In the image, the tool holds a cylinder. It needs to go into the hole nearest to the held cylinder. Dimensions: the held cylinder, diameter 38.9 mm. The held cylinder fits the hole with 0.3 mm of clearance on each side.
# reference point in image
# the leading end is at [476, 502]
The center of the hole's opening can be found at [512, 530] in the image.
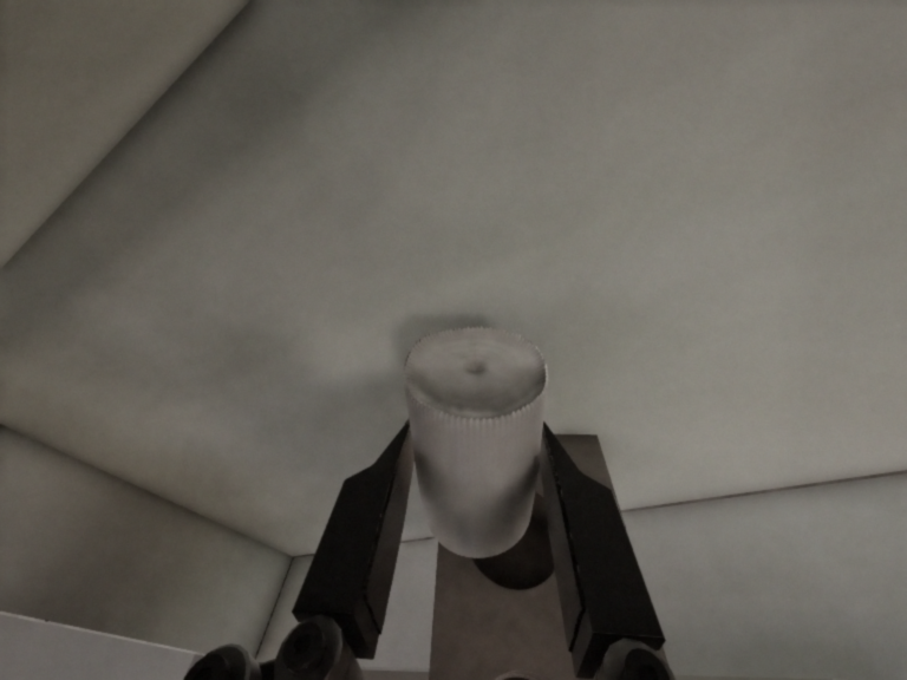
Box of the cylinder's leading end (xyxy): [425, 456, 529, 560]
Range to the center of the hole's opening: 16.0 cm
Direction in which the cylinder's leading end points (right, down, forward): [0.05, 0.82, 0.57]
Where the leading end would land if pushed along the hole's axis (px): [476, 530]
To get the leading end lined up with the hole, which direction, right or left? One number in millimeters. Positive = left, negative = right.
-14.4
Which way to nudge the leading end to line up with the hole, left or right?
Right
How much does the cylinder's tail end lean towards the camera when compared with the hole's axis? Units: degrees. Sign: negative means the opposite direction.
-6
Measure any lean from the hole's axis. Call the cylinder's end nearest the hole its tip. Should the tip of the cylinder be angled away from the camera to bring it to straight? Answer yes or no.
yes
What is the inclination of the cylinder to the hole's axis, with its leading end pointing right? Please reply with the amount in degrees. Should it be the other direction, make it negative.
+2
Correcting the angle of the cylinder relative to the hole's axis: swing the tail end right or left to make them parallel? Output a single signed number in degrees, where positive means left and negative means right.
-2
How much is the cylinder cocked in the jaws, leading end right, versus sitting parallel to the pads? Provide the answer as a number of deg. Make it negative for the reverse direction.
0
